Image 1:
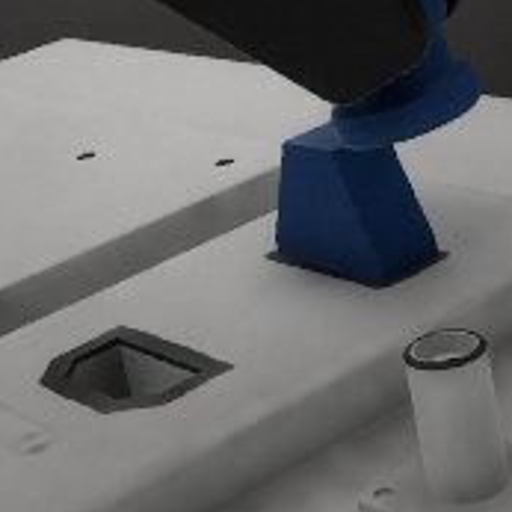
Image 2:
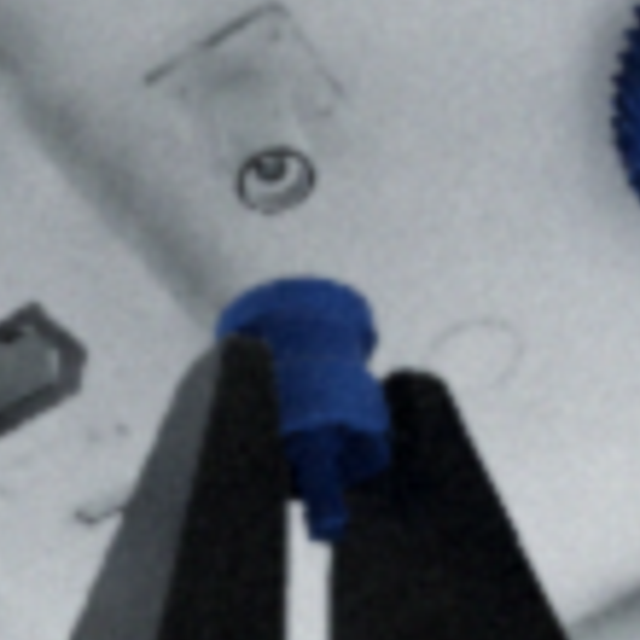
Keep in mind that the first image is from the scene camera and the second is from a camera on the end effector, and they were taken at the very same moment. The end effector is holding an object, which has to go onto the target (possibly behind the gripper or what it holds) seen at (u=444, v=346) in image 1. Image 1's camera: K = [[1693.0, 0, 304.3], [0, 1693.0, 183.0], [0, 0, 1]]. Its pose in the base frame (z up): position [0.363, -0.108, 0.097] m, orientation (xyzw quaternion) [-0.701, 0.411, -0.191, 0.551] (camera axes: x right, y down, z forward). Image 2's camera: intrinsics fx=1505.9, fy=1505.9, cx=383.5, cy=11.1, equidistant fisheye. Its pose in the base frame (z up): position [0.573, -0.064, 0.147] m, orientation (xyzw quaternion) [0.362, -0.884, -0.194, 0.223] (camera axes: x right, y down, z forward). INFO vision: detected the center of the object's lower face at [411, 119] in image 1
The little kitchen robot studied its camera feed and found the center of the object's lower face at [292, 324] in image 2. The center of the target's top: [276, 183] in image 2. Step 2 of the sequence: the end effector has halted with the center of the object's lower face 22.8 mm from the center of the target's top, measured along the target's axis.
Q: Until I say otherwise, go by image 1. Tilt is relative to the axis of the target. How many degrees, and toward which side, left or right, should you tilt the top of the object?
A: 10 degrees, right

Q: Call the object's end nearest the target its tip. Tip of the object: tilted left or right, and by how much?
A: Right by 10°

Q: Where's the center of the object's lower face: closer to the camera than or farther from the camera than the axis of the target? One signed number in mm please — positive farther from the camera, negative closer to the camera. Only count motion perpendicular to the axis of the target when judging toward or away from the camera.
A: 3
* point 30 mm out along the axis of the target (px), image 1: [393, 58]
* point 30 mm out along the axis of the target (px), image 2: [344, 383]
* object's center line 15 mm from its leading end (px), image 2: [316, 460]
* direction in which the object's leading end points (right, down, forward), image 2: [-0.17, -0.64, 0.75]
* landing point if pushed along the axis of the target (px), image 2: [247, 177]
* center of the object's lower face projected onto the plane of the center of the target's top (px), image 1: [448, 331]
